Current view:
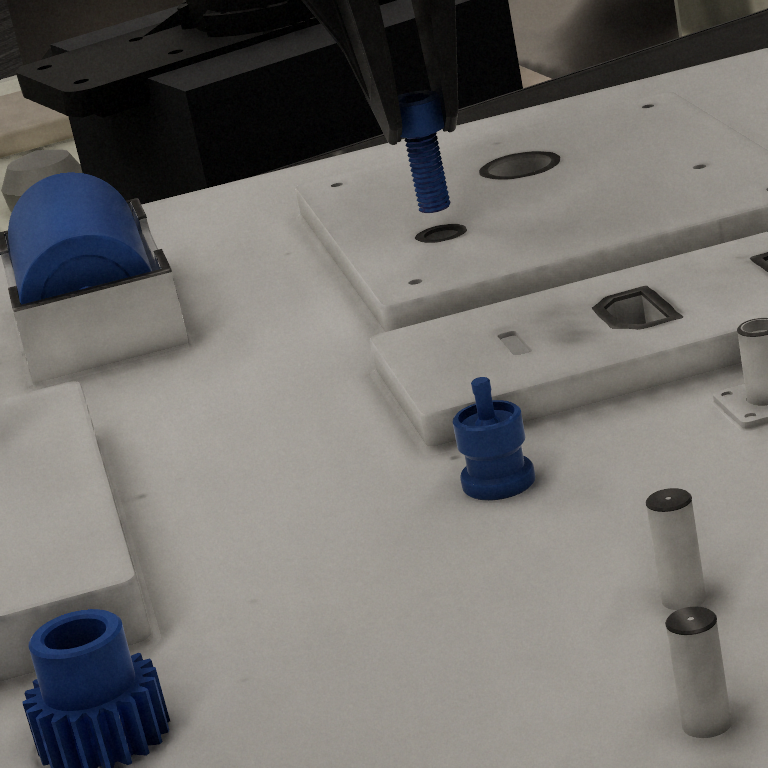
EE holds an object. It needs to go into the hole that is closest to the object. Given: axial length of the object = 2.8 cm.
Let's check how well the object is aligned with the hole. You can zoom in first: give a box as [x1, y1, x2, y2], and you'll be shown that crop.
[380, 70, 570, 260]
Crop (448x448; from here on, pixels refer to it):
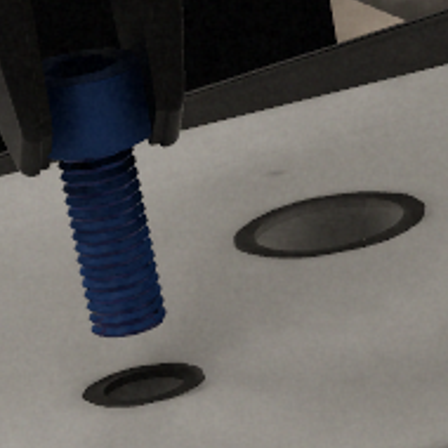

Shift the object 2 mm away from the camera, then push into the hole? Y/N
No. That move goes the wrong way. Move the object 2 mm toward the camera. Then push it straight in.

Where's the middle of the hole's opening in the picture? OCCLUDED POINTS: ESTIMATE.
(144, 384)

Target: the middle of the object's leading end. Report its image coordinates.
(129, 325)

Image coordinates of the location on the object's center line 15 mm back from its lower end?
(106, 190)

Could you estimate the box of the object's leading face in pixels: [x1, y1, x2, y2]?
[90, 311, 167, 339]

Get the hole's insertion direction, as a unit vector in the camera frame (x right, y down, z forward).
[0.19, 0.91, 0.38]

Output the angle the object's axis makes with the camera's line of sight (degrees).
71.0 deg

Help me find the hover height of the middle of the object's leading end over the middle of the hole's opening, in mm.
6 mm

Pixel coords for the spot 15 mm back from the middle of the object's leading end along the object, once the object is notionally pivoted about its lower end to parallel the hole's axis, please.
(103, 189)

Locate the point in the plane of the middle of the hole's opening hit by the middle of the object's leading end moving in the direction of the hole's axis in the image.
(139, 380)
